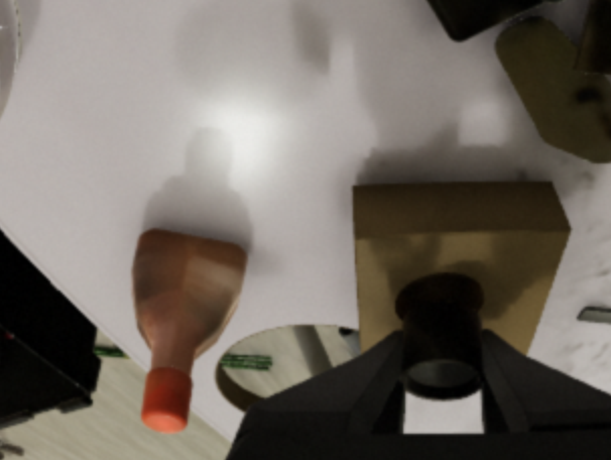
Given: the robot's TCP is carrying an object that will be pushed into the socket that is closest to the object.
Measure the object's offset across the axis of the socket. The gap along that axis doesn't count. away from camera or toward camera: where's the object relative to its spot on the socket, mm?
away from camera, 7.5 mm
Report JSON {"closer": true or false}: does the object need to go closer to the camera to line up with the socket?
{"closer": true}
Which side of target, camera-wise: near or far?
Far.
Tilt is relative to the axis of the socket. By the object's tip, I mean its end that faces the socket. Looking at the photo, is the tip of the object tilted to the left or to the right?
To the right.
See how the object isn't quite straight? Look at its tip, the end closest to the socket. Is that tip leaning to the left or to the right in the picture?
Right
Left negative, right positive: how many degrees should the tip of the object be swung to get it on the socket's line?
-8°
